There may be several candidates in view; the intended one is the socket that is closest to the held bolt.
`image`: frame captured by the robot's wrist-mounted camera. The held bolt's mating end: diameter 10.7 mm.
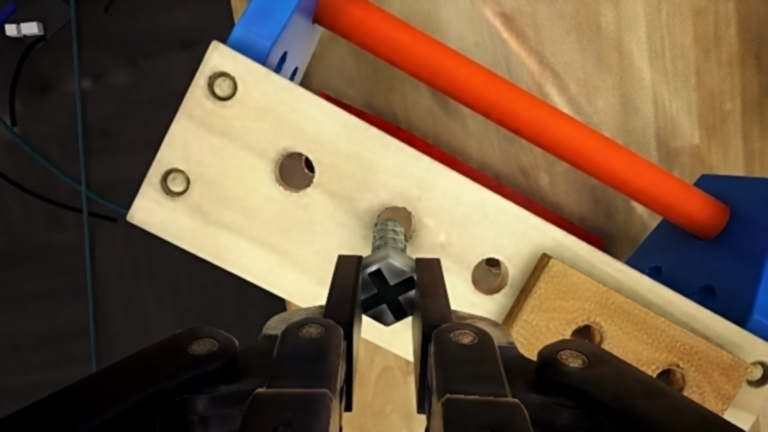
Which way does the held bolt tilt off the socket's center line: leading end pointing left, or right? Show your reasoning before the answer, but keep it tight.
Leading end at x=389, y=227
50 mm back along its center line: x=387, y=292
If it were straight, that would be at x=402, y=256
The difference has a component of 13.7 px left
At about 3.85 px/mm, that's 13.7 / 3.85 = 3.6 mm
Its rear end leans asin(3.6 / 50) = 4° that way, so its leading end points right
So: right
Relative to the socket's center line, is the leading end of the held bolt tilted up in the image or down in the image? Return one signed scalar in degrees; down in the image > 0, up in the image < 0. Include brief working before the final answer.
Leading end at x=389, y=227
50 mm back along its center line: x=387, y=292
If it were straight, that would be at x=402, y=256
The difference has a component of 36.4 px down in the image
At about 3.77 px/mm, that's 36.4 / 3.77 = 9.7 mm
Its rear end leans asin(9.7 / 50) = 11° that way, so its leading end points up in the image
So: -11
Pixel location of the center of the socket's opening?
x=395, y=225
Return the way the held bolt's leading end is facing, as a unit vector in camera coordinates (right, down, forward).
[0.02, -0.32, 0.95]
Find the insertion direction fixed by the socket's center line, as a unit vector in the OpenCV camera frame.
[-0.05, -0.13, 0.99]
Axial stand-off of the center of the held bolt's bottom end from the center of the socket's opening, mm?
Hard to tell from nearly end-on: about 0 to 7 mm. A side view would settle it.
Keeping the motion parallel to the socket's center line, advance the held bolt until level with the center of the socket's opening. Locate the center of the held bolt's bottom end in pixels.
x=388, y=225
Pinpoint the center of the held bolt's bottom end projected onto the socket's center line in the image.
x=396, y=227
